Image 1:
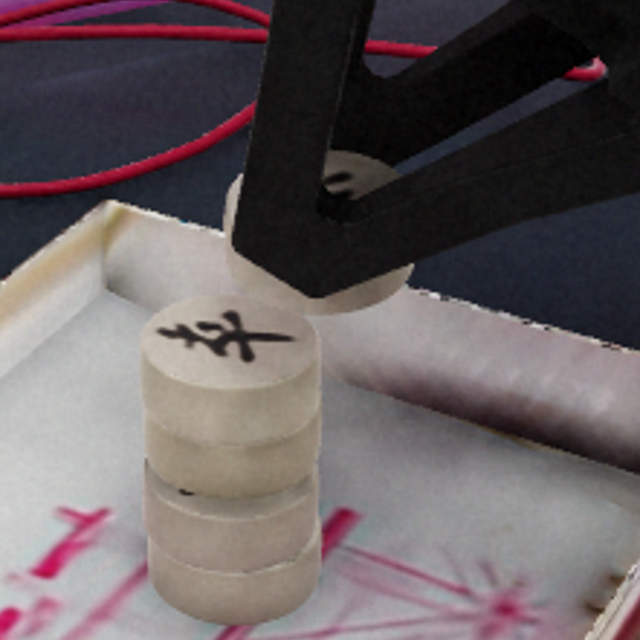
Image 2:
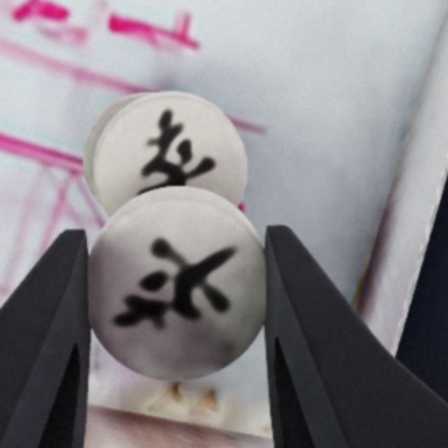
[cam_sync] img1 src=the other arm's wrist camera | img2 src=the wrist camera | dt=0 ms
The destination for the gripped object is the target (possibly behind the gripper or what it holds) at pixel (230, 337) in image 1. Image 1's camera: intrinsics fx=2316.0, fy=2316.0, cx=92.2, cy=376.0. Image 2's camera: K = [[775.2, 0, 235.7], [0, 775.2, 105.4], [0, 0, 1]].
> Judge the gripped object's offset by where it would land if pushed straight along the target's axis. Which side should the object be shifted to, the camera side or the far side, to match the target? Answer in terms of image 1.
The far side, 3.0 mm.
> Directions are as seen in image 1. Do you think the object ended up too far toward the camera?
Yes
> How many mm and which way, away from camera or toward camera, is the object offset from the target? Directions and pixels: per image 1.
3.0 mm toward the camera.
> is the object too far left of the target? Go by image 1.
no
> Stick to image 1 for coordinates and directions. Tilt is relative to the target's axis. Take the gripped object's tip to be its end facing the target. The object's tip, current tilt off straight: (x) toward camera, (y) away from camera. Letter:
y
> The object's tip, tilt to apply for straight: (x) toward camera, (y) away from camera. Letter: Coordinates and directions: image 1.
x
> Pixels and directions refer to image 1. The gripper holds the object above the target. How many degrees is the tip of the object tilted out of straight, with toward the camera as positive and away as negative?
-7°
